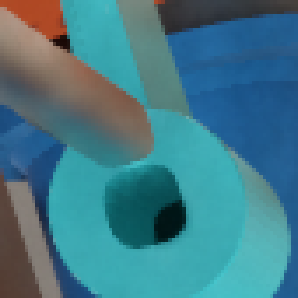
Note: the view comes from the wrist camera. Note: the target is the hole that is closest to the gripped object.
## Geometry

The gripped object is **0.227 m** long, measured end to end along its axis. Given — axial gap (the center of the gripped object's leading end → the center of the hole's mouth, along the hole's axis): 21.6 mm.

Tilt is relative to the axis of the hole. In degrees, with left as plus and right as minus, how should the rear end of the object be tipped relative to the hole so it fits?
-2°
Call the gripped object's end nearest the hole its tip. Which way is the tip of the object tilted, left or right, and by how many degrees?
Right, 2 degrees
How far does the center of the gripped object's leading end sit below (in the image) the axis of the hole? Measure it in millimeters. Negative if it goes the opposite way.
-3
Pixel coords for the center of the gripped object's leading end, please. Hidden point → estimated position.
(123, 135)
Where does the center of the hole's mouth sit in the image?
(144, 206)
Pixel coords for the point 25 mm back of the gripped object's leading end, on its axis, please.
(36, 79)
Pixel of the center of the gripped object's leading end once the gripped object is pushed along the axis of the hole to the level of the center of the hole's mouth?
(171, 170)
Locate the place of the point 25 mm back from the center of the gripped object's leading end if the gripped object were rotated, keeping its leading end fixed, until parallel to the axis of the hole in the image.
(51, 83)
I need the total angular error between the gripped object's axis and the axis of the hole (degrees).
3°
